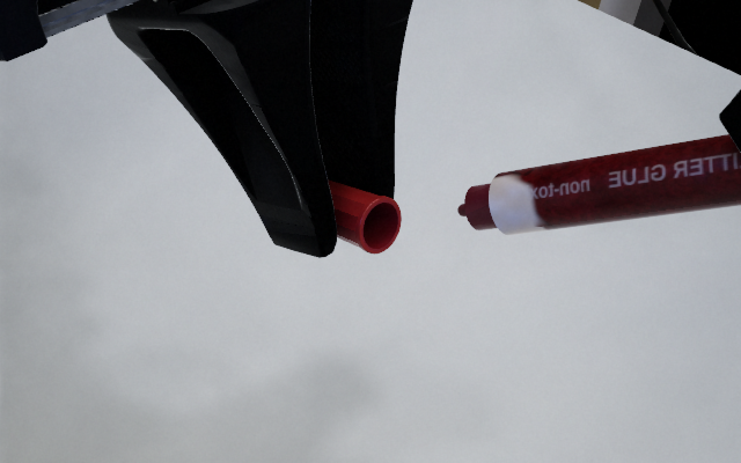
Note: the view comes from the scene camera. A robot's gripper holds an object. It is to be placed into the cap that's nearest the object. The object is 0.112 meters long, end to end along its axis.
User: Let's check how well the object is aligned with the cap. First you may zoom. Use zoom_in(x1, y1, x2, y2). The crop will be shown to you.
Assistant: zoom_in(350, 70, 650, 370)
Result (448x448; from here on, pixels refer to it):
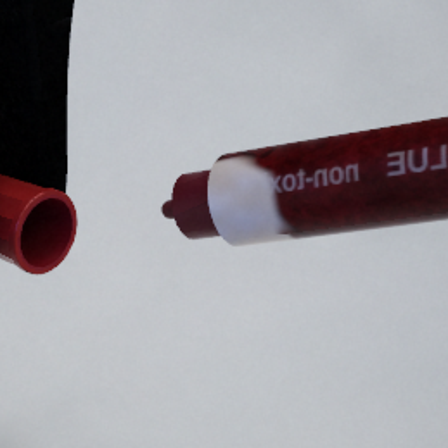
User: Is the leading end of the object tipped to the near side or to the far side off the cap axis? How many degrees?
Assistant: 1 degree to the near side
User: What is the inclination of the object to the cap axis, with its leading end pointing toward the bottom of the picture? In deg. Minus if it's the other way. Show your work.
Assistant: Leading end at [162, 210]
30 mm back along its center line: [330, 185]
If it were straight, that would be at [314, 261]
The difference has a component of 77.7 px toward the top of the picture
At about 6.82 px/mm, that's 77.7 / 6.82 = 11.4 mm
Its rear end leans asin(11.4 / 30) = 22° that way, so its leading end points toward the bottom of the picture
Answer: +22
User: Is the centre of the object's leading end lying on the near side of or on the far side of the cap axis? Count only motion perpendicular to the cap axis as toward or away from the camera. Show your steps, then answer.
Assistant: Leading end at [162, 210], cap at [46, 232]
Gap along the axis ≈ 20.4 mm
Pushed straight in, it lands at [71, 179]
Its miss has a component of 5.9 px to the far side
Scale that way ≈ 4.1 px/mm
Offset = 5.9 / 4.1 = 1.4 mm
Answer: Far side
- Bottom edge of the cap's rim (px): [34, 266]
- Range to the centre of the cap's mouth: 29.5 cm
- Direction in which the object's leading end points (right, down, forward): [-0.77, 0.11, 0.62]
